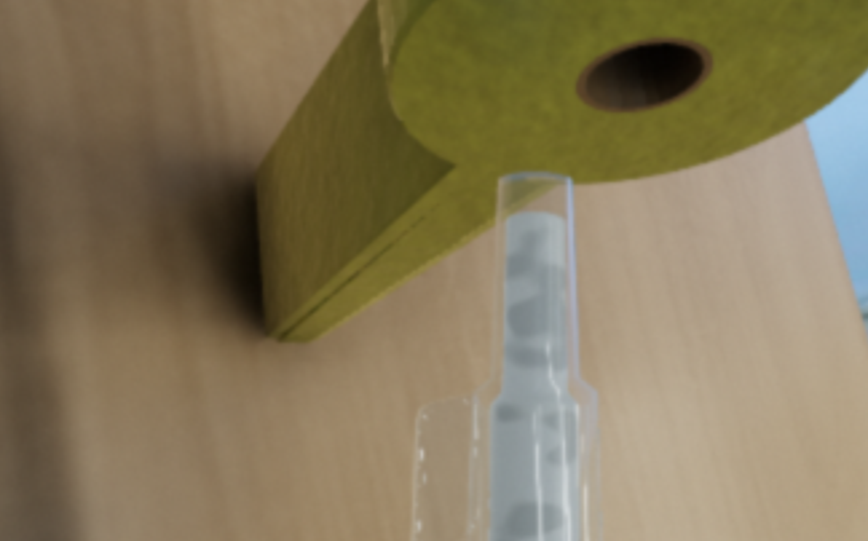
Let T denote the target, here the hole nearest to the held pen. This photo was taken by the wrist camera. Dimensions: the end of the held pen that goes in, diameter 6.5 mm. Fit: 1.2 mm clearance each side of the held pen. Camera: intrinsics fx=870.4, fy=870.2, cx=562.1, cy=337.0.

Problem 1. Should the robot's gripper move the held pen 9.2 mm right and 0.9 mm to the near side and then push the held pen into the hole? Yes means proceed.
No. Tilt the held pen's tail end 8.8° right and 8.0° to the near side, pivoting on its leading end. Then make that move, and push it straight in.
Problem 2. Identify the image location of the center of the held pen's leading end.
[535, 178]
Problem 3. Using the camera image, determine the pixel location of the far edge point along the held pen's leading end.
[540, 187]
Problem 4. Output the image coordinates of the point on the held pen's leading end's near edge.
[530, 167]
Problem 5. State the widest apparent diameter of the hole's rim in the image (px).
121 px
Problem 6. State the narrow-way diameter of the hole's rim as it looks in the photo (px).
60 px
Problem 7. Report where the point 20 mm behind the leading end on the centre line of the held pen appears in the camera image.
[535, 446]
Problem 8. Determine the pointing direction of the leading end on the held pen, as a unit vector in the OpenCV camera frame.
[0.00, -1.00, 0.09]
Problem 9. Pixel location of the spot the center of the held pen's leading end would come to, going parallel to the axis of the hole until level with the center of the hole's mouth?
[524, 105]
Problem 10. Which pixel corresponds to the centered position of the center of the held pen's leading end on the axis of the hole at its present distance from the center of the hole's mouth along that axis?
[657, 151]
